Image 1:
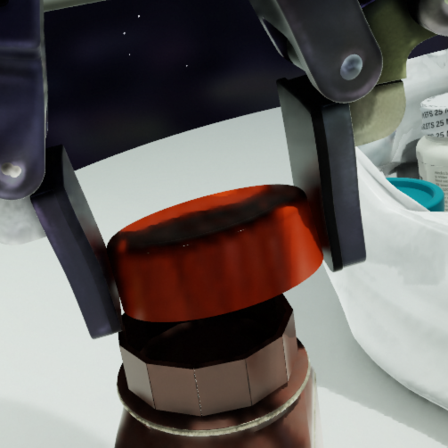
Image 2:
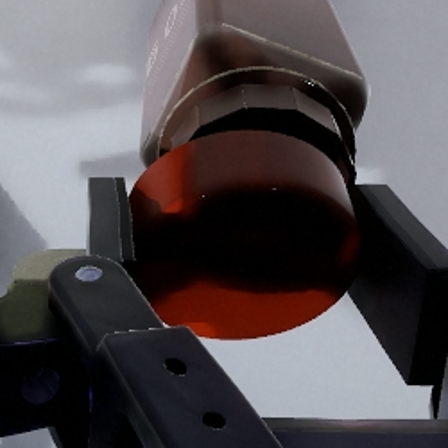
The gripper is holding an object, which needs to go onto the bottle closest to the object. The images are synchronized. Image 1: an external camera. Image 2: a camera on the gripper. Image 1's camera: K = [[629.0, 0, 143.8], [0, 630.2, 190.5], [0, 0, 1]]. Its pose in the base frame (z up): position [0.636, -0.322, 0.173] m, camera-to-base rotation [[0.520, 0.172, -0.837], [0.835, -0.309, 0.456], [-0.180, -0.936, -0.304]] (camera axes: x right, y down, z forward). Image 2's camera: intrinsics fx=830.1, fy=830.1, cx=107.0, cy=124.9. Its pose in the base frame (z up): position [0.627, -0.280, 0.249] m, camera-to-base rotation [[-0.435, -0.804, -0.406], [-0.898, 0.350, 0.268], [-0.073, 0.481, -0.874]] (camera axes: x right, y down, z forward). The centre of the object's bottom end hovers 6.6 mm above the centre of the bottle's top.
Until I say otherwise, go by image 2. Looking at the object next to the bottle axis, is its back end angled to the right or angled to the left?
right
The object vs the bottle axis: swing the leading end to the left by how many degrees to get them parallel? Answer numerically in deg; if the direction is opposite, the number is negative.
-3
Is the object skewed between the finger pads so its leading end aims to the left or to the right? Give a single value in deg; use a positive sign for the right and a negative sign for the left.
0
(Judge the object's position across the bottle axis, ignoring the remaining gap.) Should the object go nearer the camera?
Yes
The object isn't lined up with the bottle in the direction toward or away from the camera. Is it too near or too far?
Too far
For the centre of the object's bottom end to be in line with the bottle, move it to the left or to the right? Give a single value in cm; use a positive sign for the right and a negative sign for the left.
0.6
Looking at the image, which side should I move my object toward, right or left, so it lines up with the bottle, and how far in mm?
Right, 6 mm
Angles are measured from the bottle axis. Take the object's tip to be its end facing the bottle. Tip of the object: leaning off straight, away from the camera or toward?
Toward
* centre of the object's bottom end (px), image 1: [220, 277]
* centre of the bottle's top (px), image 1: [202, 314]
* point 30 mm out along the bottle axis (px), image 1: [179, 183]
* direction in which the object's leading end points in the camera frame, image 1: [0.28, 0.95, 0.15]
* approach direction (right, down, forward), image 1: [0.18, 0.94, 0.30]
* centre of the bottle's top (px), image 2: [260, 189]
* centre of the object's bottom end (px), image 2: [234, 215]
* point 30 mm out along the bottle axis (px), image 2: [276, 285]
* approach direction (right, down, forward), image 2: [0.07, -0.48, 0.87]
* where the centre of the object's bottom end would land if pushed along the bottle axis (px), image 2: [232, 196]
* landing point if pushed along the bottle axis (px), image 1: [224, 304]
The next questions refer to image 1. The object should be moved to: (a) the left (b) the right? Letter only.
a
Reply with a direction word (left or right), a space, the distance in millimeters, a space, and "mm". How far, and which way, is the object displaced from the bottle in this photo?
right 5 mm
